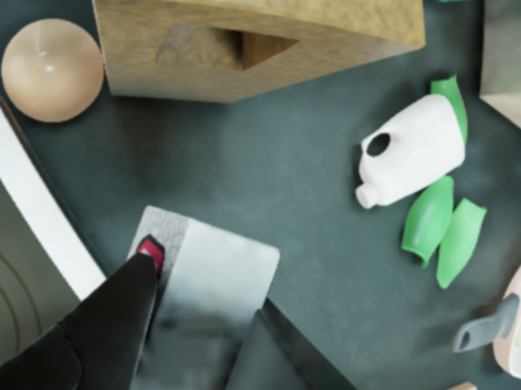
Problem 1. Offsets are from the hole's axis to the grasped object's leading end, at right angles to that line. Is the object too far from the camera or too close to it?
Too far from the camera, by 5 mm.
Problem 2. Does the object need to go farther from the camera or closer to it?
Closer to the camera, by 5 mm.
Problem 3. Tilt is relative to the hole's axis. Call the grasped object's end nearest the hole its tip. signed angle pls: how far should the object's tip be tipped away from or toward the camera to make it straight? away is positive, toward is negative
-13°
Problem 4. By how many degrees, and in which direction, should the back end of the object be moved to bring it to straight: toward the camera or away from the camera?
13°, away from the camera
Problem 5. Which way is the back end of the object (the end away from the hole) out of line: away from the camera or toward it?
Toward it
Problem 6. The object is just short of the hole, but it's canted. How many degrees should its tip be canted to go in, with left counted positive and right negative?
+15°
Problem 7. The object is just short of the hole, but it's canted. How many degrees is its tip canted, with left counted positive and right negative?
-15°
